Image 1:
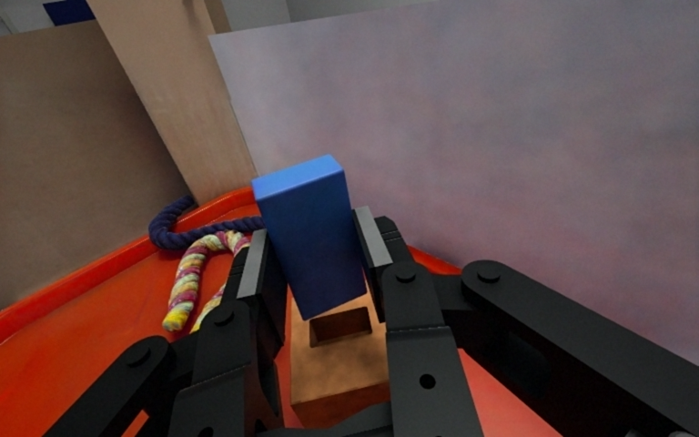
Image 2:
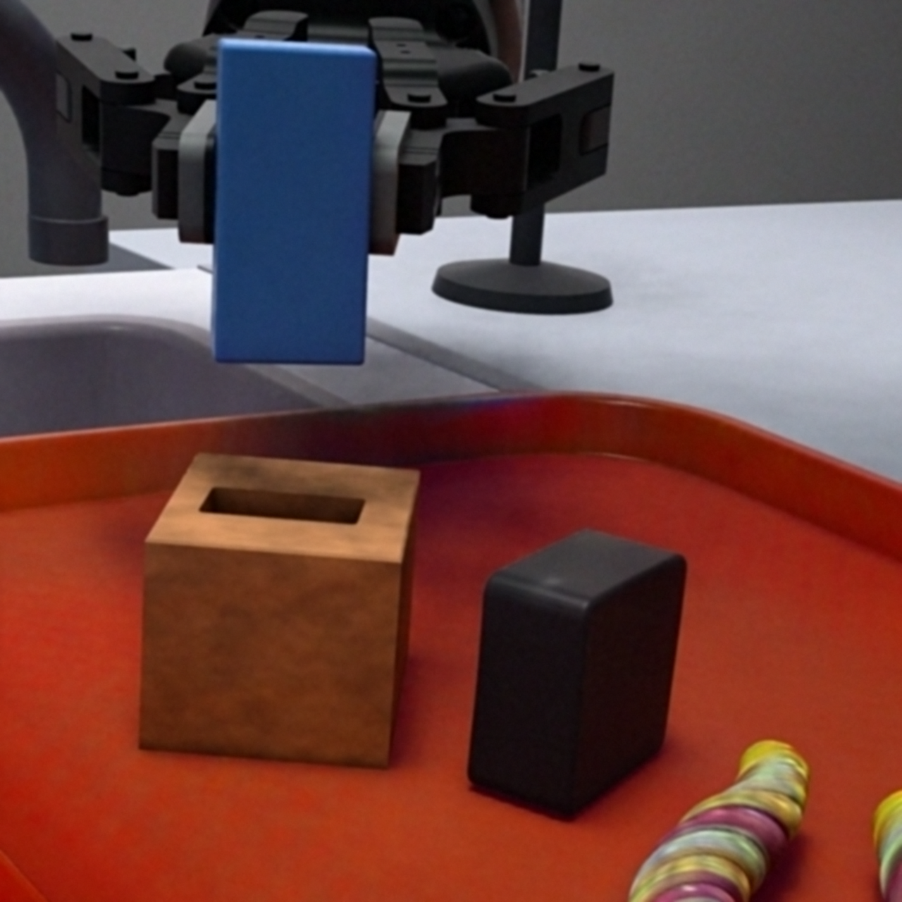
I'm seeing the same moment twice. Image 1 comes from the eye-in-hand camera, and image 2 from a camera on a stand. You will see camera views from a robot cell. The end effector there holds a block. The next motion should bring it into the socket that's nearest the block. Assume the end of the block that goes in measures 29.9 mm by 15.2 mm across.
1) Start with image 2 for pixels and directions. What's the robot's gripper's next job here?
Turn the block 14° clockwise, as seen from its upper end. Move the block 0.8 mm right and 5.6 mm to the near side. Then push it straight in.

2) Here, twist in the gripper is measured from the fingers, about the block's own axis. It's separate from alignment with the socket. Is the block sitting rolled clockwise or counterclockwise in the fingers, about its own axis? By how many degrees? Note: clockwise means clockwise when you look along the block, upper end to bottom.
Counterclockwise, 13°
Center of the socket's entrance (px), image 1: [339, 326]
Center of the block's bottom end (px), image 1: [331, 295]
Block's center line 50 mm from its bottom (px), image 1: [301, 201]
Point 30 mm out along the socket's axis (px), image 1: [326, 286]
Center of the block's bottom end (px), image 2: [286, 356]
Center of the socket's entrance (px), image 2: [283, 505]
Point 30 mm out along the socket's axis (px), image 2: [290, 359]
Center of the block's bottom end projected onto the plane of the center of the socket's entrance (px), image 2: [280, 496]
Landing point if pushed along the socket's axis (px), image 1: [343, 334]

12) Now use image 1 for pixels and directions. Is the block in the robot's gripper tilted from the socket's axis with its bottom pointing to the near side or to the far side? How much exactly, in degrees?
0°
